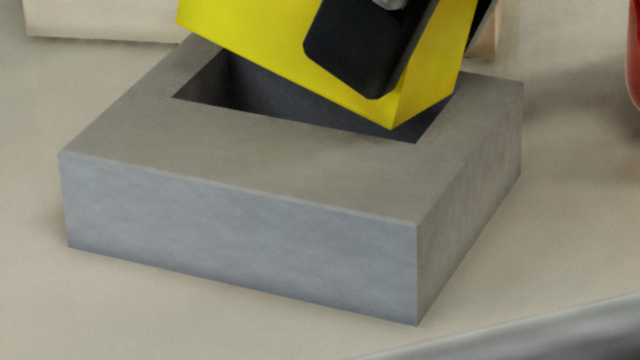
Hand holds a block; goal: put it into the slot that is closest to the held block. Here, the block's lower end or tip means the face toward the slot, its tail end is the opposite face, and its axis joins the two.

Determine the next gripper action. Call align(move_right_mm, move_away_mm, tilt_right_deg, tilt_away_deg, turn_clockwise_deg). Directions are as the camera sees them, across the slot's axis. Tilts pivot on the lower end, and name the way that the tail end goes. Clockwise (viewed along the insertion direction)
align(0.4, 0.1, -14, 0, -9)

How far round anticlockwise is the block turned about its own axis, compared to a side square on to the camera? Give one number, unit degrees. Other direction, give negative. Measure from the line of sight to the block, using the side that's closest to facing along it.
-27.6

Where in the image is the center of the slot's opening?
(315, 92)

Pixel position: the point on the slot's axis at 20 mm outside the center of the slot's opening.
(313, 15)

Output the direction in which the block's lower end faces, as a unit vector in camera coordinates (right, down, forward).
[-0.21, 0.85, 0.49]

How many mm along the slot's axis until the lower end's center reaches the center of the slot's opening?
9 mm

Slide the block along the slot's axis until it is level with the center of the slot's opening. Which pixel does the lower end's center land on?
(314, 92)

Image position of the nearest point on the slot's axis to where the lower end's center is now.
(314, 59)
